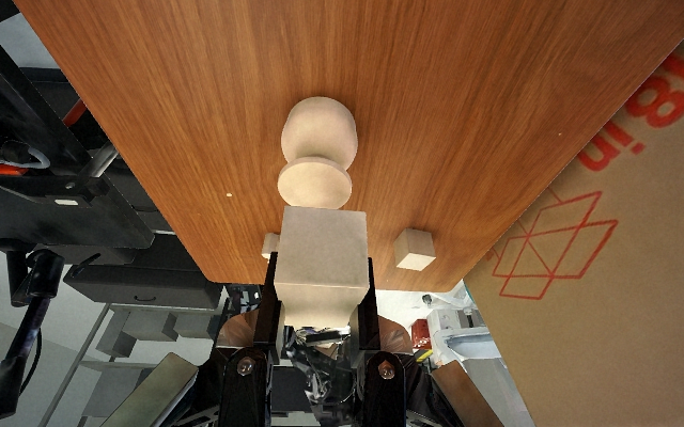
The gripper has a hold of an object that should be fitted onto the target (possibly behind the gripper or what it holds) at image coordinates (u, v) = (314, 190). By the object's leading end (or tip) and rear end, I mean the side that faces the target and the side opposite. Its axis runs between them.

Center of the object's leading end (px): [321, 245]
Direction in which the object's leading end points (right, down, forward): [0.02, -0.84, 0.55]
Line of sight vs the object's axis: 64°
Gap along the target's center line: 38.7 mm
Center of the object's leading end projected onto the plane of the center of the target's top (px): [326, 183]
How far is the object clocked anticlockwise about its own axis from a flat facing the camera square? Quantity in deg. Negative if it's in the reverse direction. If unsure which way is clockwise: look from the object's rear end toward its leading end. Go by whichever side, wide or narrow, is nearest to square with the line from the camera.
-1
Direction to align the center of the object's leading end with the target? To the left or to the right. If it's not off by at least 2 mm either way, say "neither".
Left
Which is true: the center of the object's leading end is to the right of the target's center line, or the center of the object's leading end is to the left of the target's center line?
Right
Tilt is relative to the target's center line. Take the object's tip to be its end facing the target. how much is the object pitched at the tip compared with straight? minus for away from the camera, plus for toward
+5°
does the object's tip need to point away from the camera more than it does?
yes
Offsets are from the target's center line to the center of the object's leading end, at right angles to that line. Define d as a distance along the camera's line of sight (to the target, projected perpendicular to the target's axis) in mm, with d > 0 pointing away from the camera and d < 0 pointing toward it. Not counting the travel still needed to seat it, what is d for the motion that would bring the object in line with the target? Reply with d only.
6.2
